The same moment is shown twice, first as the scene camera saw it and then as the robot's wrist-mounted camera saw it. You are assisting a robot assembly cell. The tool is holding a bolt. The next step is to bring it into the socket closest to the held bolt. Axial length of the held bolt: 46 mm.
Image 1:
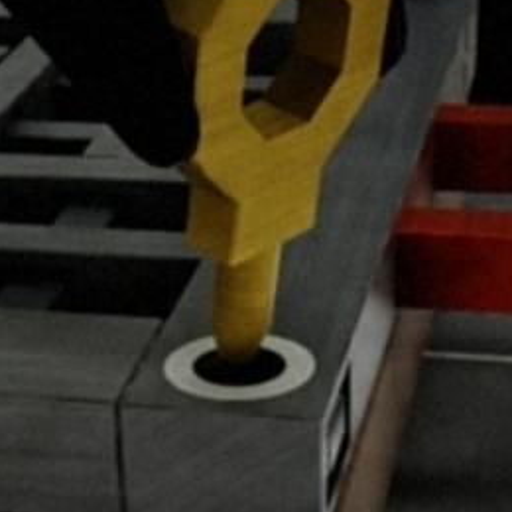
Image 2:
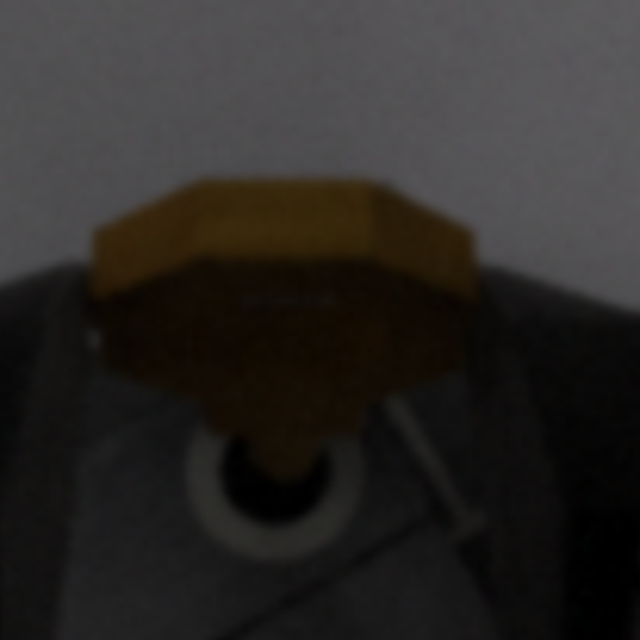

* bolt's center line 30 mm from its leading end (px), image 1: (268, 74)
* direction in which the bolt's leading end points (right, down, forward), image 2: [-0.01, 0.50, 0.86]
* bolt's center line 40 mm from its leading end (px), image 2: (284, 254)
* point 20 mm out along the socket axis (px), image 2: (269, 423)
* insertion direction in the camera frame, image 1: [0.06, 0.88, 0.48]
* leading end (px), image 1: (236, 355)
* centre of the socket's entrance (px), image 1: (239, 365)
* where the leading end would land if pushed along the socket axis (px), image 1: (236, 369)
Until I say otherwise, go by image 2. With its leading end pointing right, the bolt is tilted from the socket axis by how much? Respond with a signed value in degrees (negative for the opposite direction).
-1
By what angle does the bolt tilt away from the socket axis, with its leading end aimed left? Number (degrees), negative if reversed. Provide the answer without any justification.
1
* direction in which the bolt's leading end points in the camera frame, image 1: [-0.05, 0.81, 0.59]
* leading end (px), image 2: (284, 461)
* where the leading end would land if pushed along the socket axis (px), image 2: (284, 465)
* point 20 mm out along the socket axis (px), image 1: (235, 175)
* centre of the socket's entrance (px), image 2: (275, 470)
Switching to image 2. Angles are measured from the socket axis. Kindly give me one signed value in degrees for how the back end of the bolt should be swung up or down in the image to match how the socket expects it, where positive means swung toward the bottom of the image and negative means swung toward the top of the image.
+10°
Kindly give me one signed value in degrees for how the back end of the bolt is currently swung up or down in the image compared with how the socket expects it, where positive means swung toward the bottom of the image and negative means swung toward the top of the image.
-10°
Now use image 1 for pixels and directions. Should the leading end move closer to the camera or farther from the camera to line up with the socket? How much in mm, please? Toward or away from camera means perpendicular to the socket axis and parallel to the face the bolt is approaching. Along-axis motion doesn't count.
farther, 0.9 mm
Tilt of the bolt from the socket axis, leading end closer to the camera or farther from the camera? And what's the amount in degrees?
farther, 7 degrees
